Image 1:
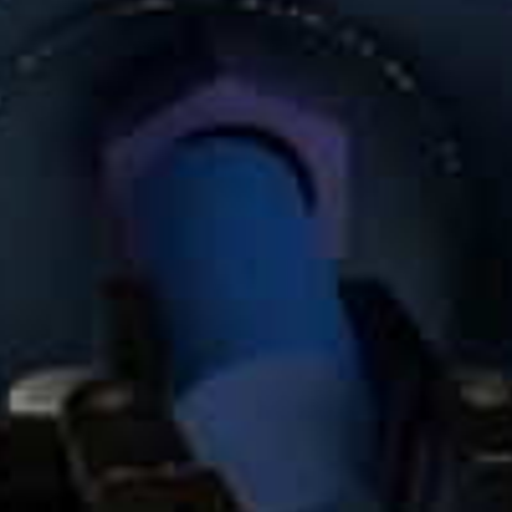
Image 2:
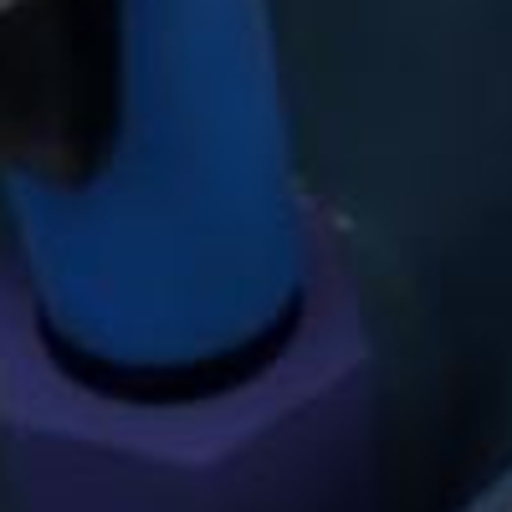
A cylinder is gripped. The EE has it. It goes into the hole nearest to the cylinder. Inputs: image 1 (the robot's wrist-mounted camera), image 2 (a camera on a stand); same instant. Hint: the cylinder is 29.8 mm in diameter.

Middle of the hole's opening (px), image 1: (228, 204)
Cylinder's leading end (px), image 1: (216, 213)
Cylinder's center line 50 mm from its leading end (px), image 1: (257, 398)
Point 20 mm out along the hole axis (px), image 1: (244, 258)
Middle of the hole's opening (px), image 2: (170, 304)
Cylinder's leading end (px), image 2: (174, 274)
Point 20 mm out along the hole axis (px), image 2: (151, 172)
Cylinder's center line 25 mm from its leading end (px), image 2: (133, 99)
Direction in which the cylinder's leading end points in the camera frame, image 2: [0.10, 0.69, 0.71]
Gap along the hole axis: 2.4 mm
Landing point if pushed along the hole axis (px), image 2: (176, 288)
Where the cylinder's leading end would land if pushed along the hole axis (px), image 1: (214, 207)
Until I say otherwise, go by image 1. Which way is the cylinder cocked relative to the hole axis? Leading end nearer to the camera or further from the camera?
Nearer
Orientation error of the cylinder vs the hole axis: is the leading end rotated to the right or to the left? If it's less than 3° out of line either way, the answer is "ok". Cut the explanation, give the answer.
ok
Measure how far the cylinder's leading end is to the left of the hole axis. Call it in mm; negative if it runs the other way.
2.5
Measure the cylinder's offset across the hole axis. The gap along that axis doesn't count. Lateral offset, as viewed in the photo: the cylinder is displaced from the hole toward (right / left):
Left
